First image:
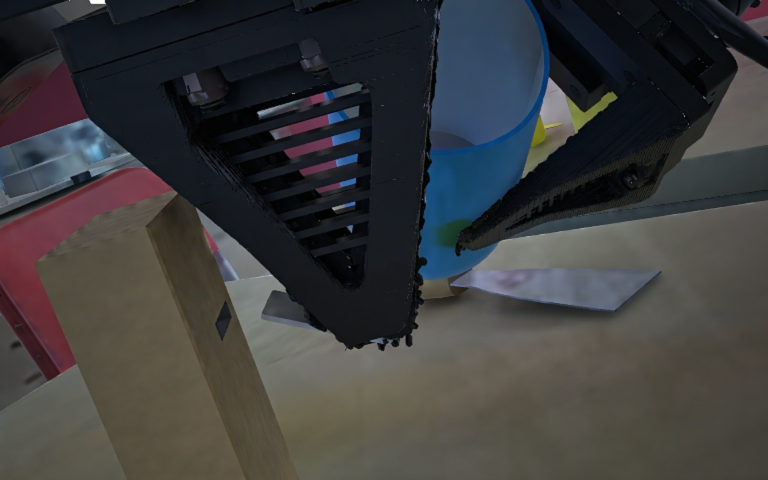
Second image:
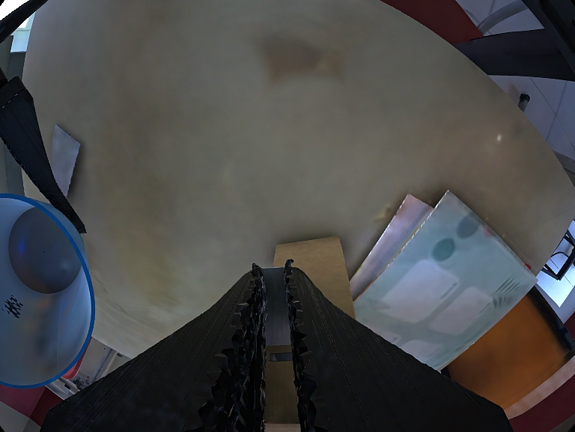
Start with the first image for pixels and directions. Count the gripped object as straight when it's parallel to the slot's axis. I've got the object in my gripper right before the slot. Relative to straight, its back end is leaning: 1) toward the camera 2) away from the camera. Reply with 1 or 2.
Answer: 2
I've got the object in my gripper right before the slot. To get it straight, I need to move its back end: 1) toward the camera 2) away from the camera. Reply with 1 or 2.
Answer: 1
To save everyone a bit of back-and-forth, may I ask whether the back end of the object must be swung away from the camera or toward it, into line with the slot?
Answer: Toward
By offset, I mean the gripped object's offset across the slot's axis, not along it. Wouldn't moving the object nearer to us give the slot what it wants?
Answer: Yes
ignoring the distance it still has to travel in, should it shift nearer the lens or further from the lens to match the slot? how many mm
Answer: nearer the lens, 1 mm
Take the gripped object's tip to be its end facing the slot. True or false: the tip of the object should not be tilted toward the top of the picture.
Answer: True
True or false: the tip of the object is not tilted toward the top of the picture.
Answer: False
